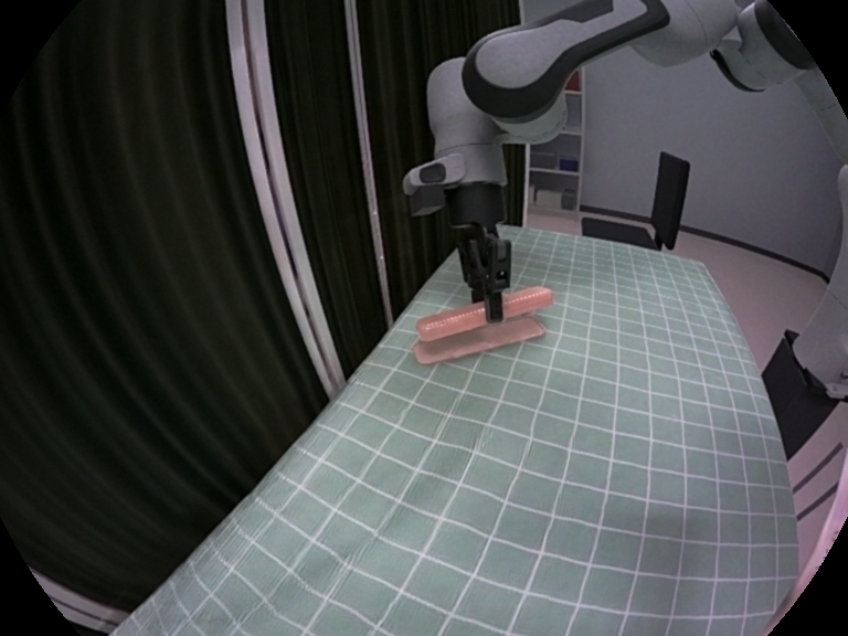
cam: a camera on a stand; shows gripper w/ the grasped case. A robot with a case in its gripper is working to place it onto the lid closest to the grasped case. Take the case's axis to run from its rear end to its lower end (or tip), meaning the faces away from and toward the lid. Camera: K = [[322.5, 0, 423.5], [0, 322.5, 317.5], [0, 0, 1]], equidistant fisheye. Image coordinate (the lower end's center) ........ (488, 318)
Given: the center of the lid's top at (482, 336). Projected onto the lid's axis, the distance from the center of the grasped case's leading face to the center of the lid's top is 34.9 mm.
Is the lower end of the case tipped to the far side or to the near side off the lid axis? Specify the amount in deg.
near side, 19 degrees
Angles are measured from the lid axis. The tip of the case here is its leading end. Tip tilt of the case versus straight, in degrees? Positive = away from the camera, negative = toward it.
-19°
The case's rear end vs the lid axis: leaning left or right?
left
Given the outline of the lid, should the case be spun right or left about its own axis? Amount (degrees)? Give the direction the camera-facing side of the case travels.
right, 1 degree
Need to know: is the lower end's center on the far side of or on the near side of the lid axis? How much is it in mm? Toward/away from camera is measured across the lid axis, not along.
Can't tell exactly from this view: probably between 9.0 mm to the near side and 2.0 mm to the far side. I'd look again from closer, or from another side.
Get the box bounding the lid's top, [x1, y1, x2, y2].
[410, 313, 548, 365]
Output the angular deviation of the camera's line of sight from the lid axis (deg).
51 degrees
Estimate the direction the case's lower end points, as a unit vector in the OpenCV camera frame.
[0.23, 0.94, 0.24]
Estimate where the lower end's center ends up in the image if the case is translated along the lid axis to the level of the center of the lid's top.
(487, 338)
